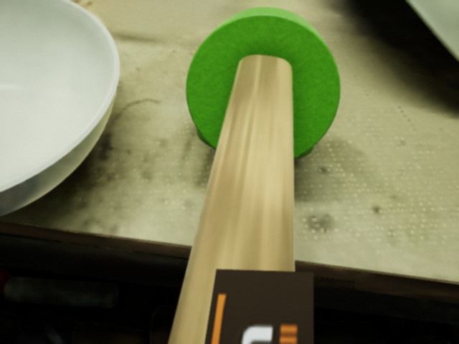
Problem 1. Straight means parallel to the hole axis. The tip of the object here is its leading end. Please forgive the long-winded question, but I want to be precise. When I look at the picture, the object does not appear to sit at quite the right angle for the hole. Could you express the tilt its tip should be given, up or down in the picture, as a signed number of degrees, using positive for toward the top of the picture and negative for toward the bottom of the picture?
-8.7°
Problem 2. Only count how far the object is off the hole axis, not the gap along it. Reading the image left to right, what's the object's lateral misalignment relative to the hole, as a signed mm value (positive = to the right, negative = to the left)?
+0.8 mm
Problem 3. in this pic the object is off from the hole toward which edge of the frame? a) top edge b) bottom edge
a
